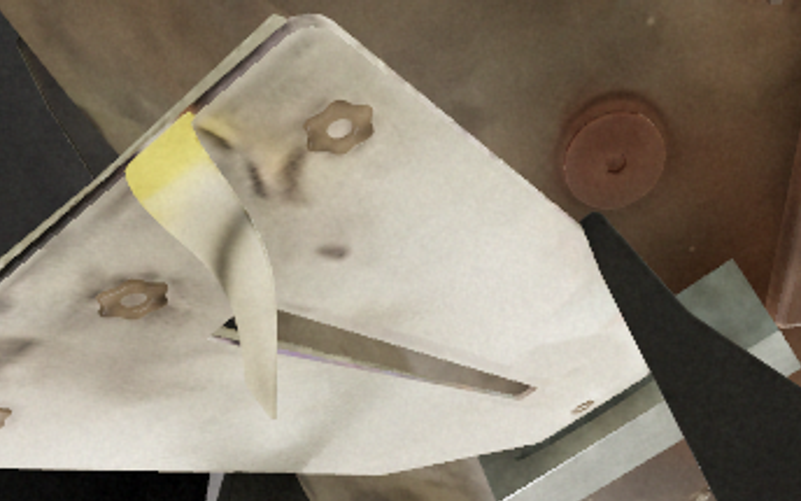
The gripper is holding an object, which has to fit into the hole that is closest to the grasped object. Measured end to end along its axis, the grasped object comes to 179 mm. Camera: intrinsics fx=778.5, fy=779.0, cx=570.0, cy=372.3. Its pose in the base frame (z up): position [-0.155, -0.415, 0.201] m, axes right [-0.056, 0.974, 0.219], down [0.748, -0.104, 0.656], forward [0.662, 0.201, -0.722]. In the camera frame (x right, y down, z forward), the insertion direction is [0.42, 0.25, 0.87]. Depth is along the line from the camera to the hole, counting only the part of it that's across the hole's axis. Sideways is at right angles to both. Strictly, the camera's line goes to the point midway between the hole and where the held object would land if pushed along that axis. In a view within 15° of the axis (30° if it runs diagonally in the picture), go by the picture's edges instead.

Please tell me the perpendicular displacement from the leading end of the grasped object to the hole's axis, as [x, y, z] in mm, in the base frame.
[0.2, 0.1, 0.6]

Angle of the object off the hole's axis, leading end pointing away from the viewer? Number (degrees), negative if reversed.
7.4

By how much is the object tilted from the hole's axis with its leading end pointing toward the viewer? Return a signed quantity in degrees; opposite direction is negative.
-7.4

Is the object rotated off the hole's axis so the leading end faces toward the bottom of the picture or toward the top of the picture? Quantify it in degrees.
6.0° up

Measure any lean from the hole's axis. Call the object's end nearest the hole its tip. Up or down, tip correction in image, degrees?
Down 6.0°
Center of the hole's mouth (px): [598, 409]
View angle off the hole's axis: 25.9°
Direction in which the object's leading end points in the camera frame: [0.36, 0.10, 0.93]
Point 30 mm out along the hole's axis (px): [554, 385]
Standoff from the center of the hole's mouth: 2.3 mm
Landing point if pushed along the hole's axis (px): [597, 407]
